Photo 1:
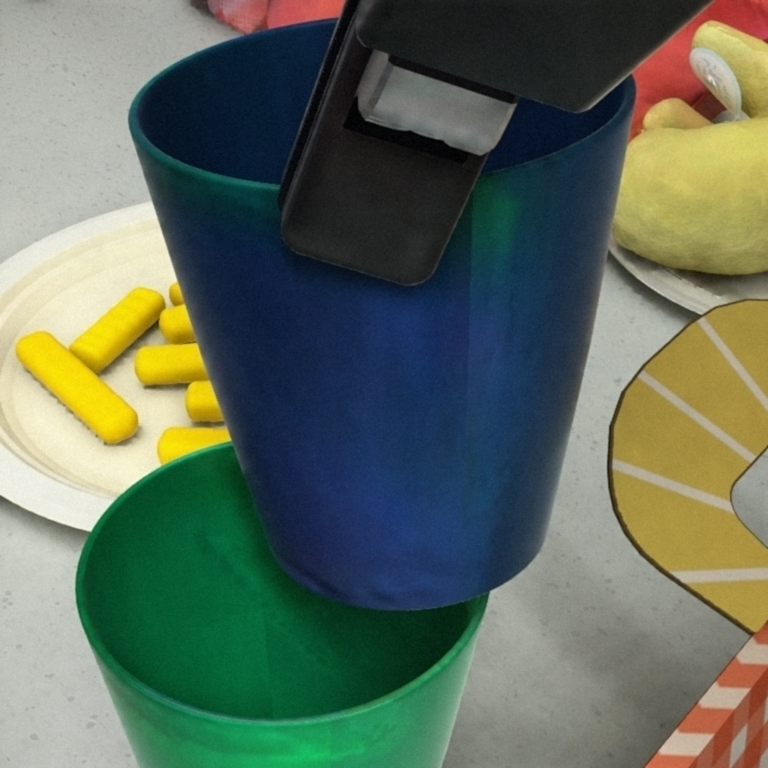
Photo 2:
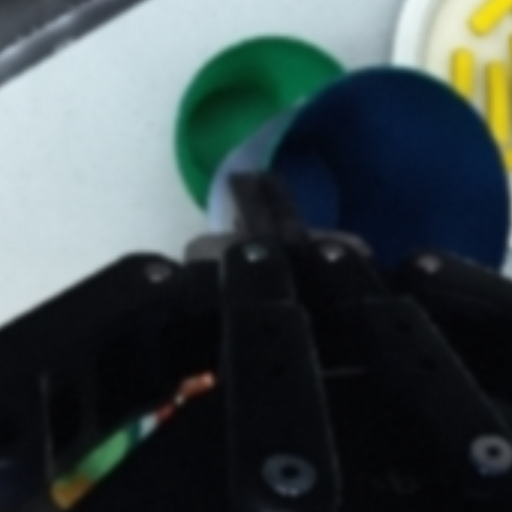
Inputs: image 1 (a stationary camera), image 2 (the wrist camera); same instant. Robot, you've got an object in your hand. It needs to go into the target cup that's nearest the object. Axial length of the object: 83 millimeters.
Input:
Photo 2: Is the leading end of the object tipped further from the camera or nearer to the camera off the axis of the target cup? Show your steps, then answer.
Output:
If it were straight, the object would be seen about 17° from end-on
It's seen about 22° from end-on
Its rear end leans 22 - 17 = 5° further from the camera, so its leading end points nearer to the camera
So: Nearer
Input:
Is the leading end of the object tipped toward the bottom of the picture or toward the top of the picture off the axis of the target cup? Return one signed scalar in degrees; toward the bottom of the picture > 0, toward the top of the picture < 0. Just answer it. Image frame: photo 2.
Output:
5
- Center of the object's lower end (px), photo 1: [408, 523]
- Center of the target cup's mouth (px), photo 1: [284, 563]
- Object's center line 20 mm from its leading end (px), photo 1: [402, 430]
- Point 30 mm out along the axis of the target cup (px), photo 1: [278, 441]
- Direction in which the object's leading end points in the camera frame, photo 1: [0.06, 0.86, 0.51]
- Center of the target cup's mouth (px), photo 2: [277, 139]
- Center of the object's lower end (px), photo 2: [276, 205]
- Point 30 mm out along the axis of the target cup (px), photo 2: [300, 141]
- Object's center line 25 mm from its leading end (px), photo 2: [304, 209]
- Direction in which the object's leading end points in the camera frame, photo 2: [-0.15, 0.00, 0.99]
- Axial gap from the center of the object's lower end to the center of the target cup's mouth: 14.1 mm
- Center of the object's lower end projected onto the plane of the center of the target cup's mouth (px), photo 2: [266, 201]
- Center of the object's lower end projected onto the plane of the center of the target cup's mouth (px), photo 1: [407, 579]
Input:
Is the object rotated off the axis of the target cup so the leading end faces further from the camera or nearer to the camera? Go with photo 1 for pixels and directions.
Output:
Nearer
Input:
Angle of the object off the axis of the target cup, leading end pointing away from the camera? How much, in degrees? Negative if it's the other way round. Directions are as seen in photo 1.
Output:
-7
